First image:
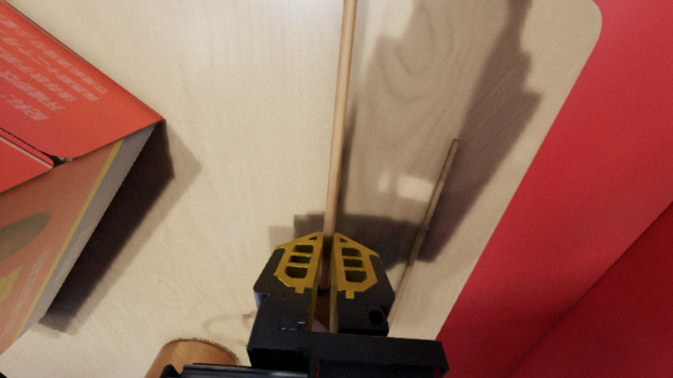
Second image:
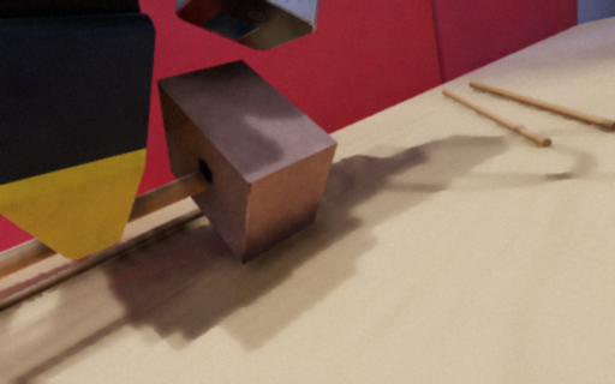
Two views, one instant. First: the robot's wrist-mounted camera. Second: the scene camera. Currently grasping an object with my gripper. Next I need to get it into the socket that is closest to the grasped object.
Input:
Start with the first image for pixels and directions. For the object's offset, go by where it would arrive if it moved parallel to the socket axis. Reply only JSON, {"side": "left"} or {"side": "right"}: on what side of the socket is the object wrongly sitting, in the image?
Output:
{"side": "right"}

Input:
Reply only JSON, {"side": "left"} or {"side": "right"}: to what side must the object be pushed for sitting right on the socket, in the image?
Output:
{"side": "left"}

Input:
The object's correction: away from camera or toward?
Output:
Toward the camera.

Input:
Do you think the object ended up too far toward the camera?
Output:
No

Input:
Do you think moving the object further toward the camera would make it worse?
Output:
No
